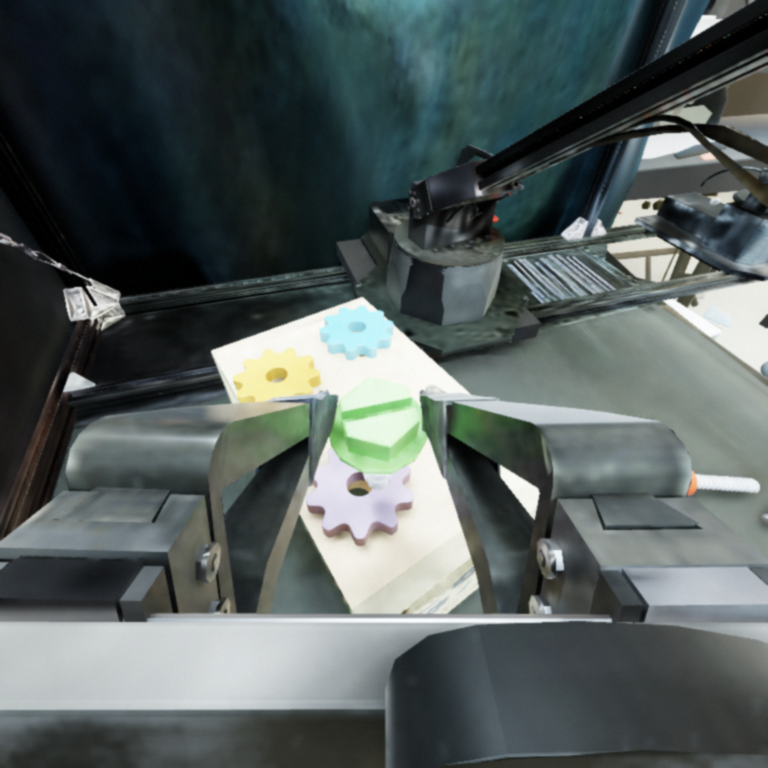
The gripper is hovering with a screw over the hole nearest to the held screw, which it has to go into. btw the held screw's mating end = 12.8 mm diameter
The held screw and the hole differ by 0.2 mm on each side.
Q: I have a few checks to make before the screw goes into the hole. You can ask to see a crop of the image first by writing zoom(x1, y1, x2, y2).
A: zoom(300, 380, 450, 530)
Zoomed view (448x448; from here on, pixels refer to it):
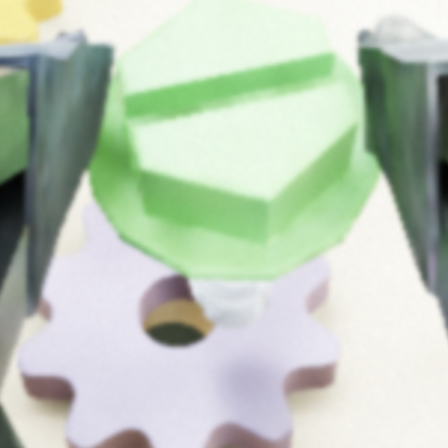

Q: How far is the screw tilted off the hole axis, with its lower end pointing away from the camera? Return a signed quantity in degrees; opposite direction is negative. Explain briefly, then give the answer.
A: If it were straight, the screw would be seen about 30° from end-on
It's seen about 21° from end-on
Its back end leans 30 - 21 = 9° nearer to the camera, so its lower end points further from the camera
=> 9

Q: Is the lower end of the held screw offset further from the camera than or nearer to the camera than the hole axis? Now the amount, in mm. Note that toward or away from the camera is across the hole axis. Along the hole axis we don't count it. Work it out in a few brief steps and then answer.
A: Lower end at (233, 294), hole at (178, 309)
Gap along the axis ≈ 16.4 mm
Pushed straight in, it lands at (233, 347)
Its miss has a component of 39.7 px nearer to the camera
Scale that way ≈ 5.57 px/mm
Offset = 39.7 / 5.57 = 7.1 mm
=> nearer, 7.1 mm

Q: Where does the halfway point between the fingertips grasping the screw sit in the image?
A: (236, 58)

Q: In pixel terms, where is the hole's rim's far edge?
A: (178, 274)

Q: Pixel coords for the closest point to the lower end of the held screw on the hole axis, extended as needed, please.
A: (175, 256)
